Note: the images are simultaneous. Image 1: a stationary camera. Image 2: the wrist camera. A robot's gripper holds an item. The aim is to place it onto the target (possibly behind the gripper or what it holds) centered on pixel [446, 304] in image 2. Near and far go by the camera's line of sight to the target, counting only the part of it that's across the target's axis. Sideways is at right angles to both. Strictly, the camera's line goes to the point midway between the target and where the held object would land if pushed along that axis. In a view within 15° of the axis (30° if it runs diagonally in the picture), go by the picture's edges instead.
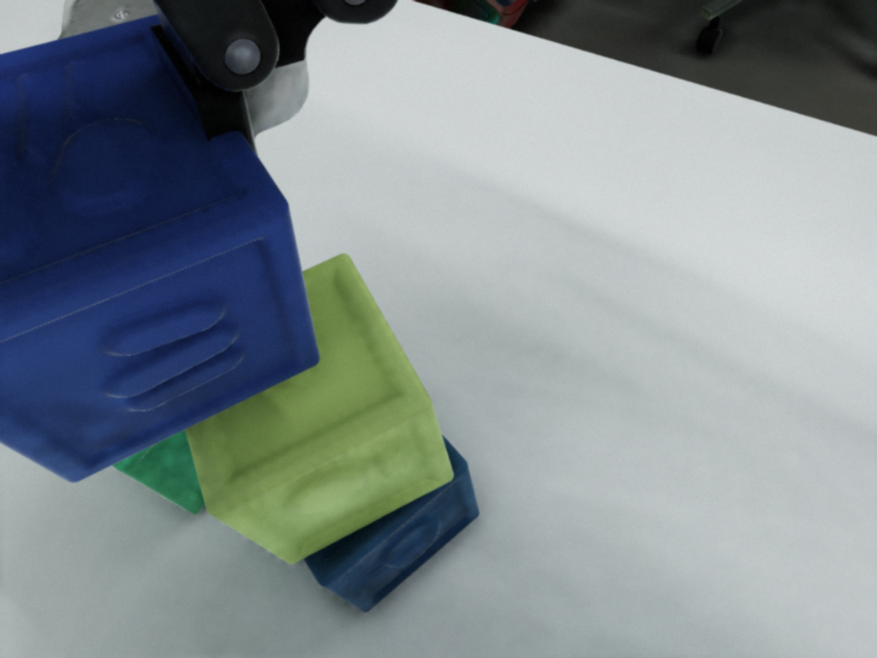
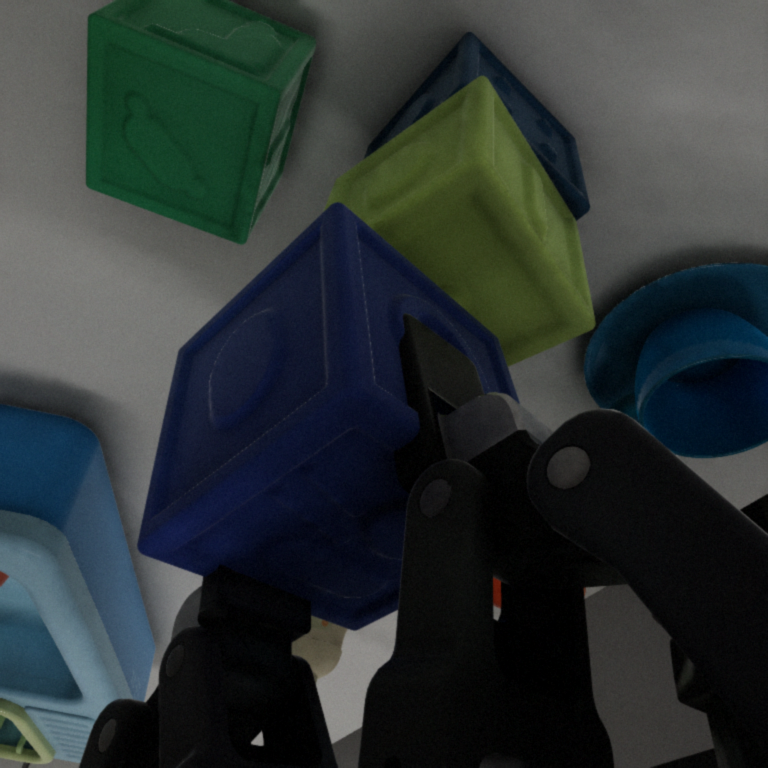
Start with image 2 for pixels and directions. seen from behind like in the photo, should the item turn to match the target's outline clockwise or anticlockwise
clockwise
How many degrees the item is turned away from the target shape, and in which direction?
5° counterclockwise
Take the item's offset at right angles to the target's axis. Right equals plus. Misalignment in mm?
-23.5 mm
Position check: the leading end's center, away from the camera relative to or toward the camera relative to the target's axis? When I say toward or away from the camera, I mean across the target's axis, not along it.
Away
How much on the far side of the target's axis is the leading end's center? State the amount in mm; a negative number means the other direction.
5.2
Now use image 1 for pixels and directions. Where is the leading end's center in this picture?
(161, 327)
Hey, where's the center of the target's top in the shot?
(285, 364)
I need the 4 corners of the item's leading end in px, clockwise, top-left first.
(4, 291), (230, 206), (323, 365), (69, 490)
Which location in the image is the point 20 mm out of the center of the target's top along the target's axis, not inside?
(253, 318)
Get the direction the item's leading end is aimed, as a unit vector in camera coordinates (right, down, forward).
[-0.07, 0.50, 0.86]
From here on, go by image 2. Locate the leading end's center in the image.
(340, 342)
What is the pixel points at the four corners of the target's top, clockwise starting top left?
(295, 277), (482, 156), (598, 330), (421, 408)
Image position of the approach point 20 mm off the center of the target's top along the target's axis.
(442, 357)
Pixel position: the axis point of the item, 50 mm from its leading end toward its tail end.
(348, 525)
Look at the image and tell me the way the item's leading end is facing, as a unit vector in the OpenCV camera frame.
[-0.08, -0.70, 0.71]
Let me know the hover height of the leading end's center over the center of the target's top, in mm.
15.4 mm
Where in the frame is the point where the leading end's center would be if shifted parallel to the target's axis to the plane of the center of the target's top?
(351, 303)
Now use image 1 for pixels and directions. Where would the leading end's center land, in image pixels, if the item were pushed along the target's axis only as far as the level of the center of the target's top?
(193, 361)
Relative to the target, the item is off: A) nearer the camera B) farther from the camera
B
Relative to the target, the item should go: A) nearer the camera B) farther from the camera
A
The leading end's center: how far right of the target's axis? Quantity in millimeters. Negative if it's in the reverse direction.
-16.1
